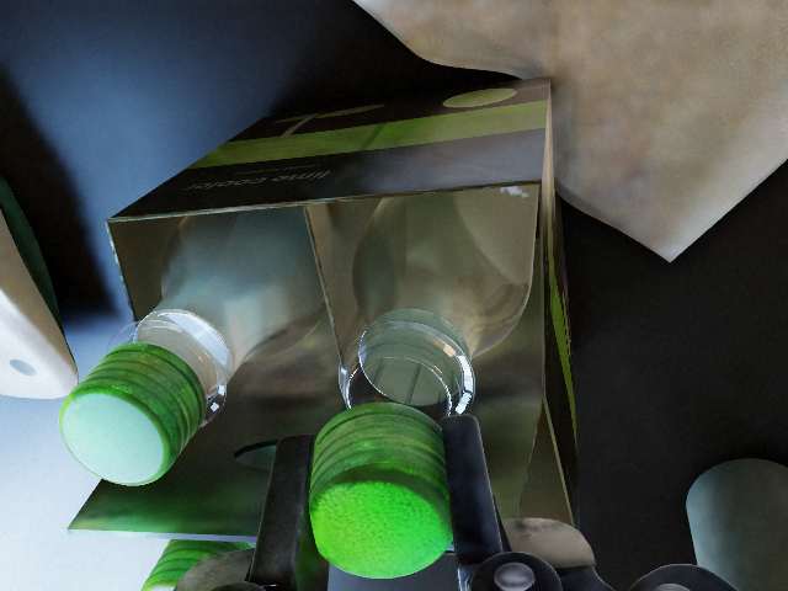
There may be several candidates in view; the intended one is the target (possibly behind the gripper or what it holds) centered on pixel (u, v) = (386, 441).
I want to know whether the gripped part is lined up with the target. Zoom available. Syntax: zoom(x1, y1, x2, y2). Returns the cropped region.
zoom(270, 320, 500, 550)
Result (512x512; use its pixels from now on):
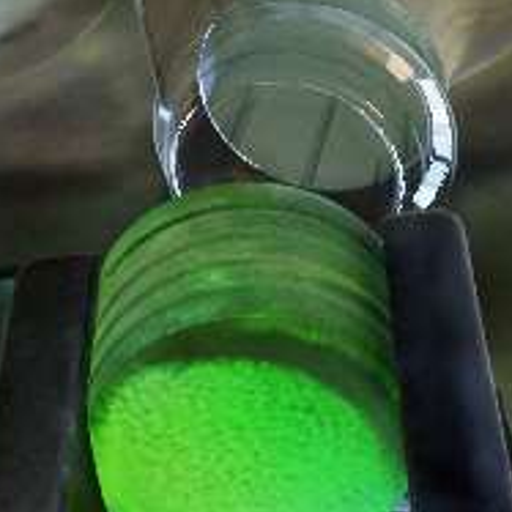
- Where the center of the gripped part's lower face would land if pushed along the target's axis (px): (261, 271)
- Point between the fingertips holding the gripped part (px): (255, 325)
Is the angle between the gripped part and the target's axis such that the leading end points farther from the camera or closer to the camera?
Farther
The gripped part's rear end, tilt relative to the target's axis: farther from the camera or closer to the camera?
Closer
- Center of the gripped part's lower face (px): (249, 308)
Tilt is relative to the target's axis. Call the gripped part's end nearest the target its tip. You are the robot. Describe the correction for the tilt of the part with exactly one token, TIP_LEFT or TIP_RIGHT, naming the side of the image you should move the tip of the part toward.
TIP_RIGHT
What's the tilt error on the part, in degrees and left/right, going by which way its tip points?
11° left
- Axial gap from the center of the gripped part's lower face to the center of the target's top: 5.1 mm
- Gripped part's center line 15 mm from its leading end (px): (250, 433)
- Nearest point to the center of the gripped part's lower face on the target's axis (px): (248, 306)
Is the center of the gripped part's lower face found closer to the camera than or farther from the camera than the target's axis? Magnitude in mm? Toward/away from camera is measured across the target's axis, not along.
Farther, 0.2 mm
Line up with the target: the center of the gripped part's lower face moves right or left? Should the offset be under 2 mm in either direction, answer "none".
none
